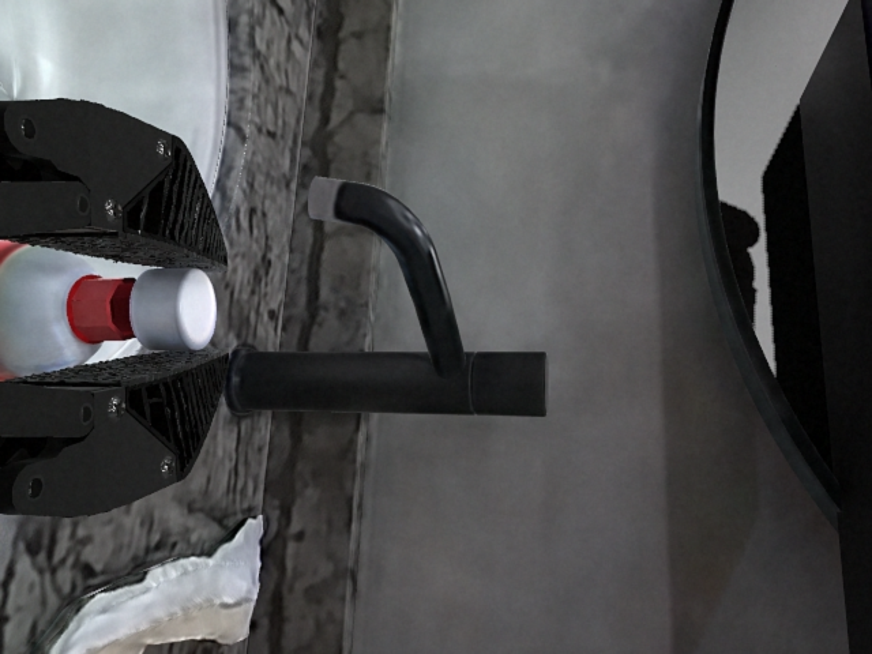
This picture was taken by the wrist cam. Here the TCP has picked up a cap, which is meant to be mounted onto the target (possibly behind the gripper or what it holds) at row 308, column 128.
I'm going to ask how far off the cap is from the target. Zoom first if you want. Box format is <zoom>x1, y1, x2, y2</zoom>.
<zoom>50, 210, 210, 370</zoom>
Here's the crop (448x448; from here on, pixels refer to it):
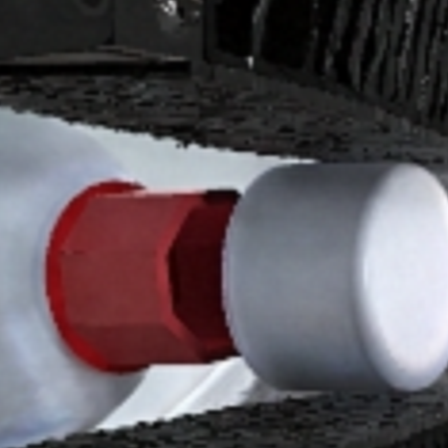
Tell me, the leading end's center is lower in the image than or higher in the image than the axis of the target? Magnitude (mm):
lower, 0.4 mm
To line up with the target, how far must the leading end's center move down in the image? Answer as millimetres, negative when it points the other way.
-0.4
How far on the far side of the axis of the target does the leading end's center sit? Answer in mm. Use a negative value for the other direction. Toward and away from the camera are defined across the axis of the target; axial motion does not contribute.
3.7
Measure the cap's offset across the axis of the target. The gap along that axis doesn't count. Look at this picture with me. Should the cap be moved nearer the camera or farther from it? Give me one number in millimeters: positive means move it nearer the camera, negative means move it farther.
+3.7 mm
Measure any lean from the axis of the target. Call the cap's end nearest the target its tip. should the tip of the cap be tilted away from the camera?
yes
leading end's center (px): [280, 278]
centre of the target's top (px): [220, 275]
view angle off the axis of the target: 51°
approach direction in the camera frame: [-0.97, 0.01, 0.25]
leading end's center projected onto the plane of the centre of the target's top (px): [246, 279]
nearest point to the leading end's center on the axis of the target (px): [255, 274]
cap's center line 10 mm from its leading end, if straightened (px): [367, 276]
